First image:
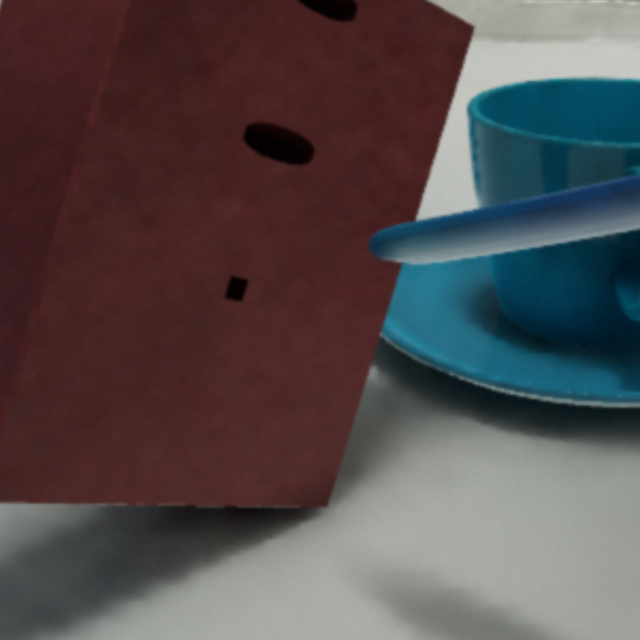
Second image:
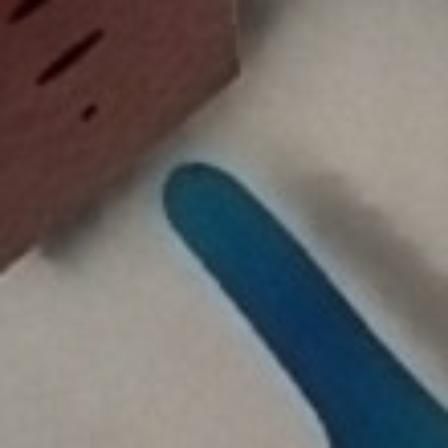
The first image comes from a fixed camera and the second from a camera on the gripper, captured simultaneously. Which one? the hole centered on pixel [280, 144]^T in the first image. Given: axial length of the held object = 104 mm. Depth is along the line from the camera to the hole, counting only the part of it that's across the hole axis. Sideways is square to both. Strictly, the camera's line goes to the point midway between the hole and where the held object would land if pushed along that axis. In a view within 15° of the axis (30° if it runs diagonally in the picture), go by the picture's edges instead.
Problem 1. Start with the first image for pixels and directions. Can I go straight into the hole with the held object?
No. Tilt the held object's back end 20 degrees toward the bottom of the picture and 6 degrees to the far side, pivoting on its leading end. Move the held object 9.4 mm toward the top of the picture and 1.8 mm to the near side. Then guide it straight in.
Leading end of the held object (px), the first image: [380, 251]
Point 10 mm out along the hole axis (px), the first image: [331, 158]
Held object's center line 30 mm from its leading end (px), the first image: [574, 214]
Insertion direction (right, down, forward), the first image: [-0.74, -0.26, 0.63]
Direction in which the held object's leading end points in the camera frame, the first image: [-0.72, 0.11, 0.68]
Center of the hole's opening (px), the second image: [69, 57]
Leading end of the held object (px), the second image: [177, 171]
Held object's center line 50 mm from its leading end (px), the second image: [387, 422]
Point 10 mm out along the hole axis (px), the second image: [112, 103]
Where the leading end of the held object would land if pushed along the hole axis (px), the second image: [88, 76]
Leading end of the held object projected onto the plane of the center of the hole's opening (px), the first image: [270, 214]
